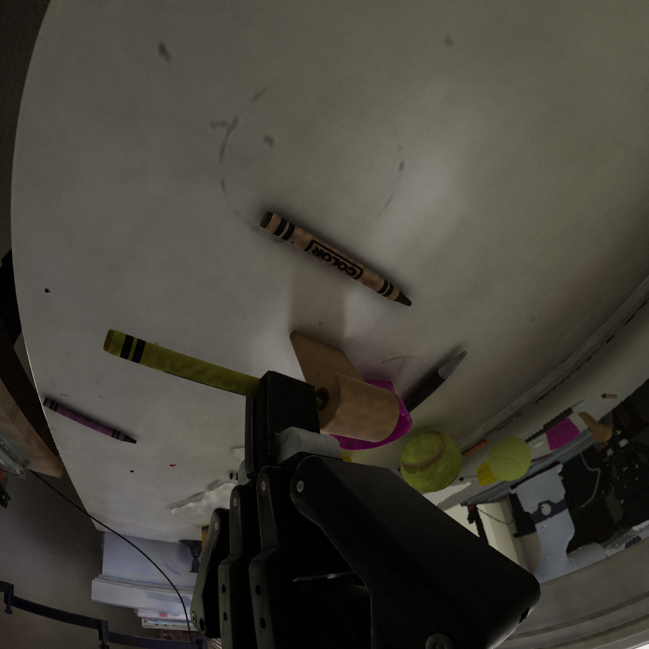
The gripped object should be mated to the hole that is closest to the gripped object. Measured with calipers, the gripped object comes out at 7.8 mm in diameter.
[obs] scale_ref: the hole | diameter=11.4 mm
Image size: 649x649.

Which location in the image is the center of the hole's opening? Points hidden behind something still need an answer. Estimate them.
(320, 399)

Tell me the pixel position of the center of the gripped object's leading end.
(320, 405)

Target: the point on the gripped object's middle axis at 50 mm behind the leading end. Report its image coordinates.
(208, 374)

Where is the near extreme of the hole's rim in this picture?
(328, 401)

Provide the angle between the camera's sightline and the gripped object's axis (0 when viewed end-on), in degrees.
54°

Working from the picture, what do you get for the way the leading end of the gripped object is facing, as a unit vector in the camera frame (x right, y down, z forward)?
[0.78, 0.33, 0.53]

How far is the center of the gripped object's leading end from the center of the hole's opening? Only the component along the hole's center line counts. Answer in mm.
1.0 mm

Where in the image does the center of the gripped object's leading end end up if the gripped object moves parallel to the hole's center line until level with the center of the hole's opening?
(322, 405)

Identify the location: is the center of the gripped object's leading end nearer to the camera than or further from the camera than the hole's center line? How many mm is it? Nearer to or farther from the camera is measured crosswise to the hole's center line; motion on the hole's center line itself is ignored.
Nearer, 2.7 mm

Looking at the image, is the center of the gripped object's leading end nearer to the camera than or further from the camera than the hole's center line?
Nearer

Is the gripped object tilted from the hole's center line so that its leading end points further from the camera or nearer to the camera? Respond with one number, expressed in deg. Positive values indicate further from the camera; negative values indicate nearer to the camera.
1

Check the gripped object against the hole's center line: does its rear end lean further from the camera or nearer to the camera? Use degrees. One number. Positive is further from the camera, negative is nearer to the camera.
-1

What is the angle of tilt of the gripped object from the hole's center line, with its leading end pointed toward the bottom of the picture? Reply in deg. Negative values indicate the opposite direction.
-1

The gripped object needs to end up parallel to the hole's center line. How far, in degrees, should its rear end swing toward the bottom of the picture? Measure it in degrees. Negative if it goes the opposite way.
-1

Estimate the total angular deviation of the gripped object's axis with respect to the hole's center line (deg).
2°
